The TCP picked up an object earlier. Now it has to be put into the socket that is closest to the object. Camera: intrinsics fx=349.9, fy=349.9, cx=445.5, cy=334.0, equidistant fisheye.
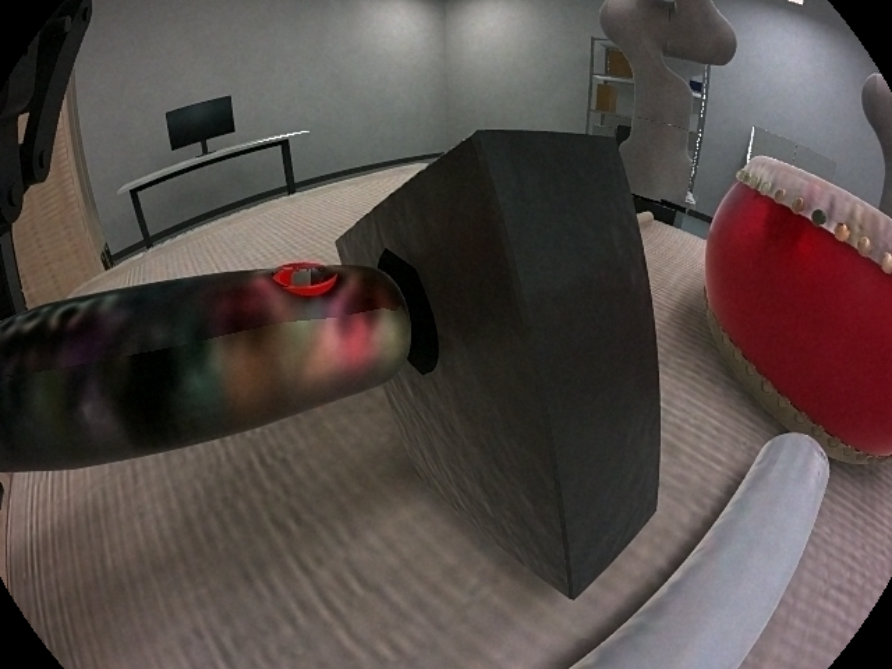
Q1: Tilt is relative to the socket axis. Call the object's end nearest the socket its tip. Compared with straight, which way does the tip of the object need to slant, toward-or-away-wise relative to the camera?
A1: Toward the camera
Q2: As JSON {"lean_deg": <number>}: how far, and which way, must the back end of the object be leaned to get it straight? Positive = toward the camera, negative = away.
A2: {"lean_deg": -8.5}
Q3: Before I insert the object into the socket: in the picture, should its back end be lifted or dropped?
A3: Dropped
